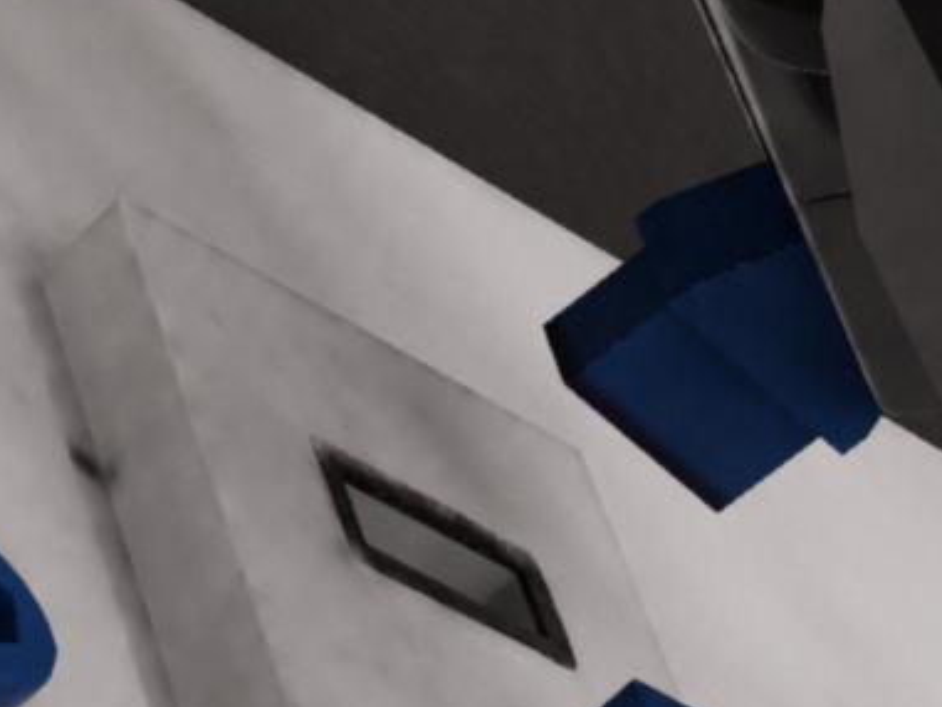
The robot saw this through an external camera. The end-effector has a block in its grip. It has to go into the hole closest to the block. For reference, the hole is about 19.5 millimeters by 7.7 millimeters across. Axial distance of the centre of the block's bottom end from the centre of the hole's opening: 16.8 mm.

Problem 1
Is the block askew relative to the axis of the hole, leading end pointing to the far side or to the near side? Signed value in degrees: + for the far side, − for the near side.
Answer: -5
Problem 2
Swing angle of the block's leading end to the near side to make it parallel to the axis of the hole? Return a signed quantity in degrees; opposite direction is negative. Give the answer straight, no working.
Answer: -5
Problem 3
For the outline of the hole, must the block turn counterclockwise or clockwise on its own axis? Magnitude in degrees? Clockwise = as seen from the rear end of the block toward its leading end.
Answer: Counterclockwise, 5°
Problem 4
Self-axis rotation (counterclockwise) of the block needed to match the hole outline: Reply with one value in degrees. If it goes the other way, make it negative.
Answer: 5
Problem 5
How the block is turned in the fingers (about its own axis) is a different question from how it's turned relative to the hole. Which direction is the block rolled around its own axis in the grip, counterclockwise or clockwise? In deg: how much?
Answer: Clockwise, 6°
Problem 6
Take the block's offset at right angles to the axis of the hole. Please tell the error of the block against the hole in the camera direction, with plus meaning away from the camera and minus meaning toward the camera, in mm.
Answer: +1.4 mm
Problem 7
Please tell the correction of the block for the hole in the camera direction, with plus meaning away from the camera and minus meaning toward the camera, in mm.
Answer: -1.4 mm
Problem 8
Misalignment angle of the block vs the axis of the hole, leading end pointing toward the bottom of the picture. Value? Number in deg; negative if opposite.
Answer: -5
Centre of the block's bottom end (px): (630, 420)
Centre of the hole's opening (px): (446, 555)
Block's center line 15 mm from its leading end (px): (796, 294)
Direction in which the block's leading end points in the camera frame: [-0.76, 0.59, 0.29]
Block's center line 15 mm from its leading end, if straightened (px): (781, 284)
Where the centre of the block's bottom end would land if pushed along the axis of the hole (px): (466, 568)
